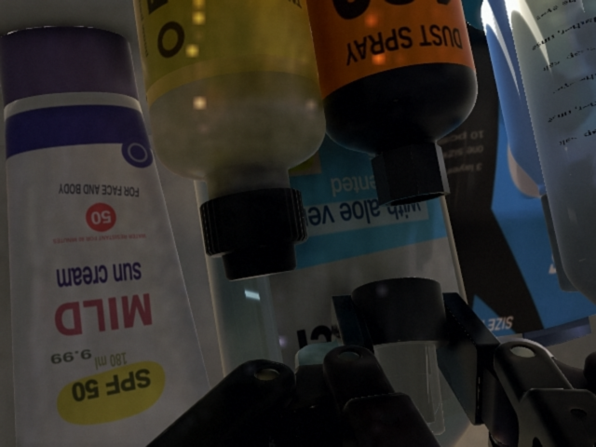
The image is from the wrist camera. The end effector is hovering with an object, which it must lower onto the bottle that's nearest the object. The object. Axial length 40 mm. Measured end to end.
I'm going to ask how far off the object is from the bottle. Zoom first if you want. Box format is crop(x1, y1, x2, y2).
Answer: crop(200, 110, 530, 440)
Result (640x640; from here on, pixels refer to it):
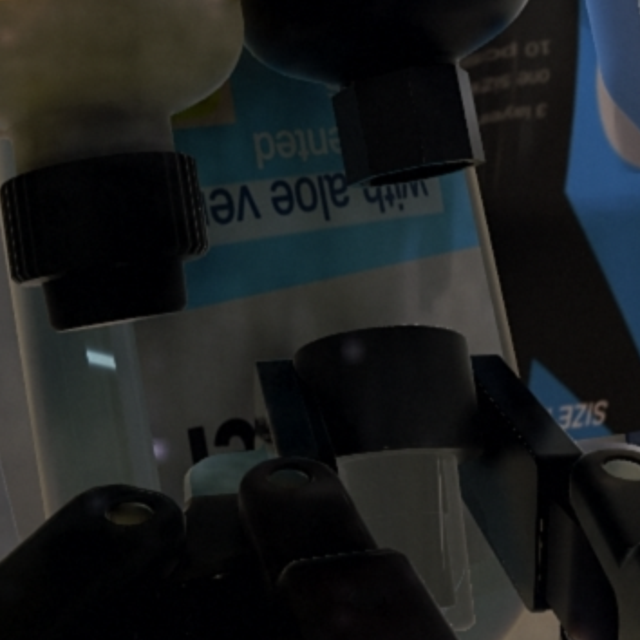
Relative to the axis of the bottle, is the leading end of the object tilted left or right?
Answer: right
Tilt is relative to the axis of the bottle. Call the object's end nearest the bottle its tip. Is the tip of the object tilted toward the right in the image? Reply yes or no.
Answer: yes
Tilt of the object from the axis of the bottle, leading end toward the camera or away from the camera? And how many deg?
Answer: away, 16°
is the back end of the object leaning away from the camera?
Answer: no
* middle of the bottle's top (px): (416, 174)
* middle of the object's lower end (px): (378, 347)
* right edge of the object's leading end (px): (466, 337)
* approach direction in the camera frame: [-0.16, -0.98, 0.11]
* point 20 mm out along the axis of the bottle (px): (441, 305)
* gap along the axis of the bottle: 25 mm
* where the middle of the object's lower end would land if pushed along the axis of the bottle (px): (349, 186)
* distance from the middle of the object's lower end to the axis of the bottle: 10 mm
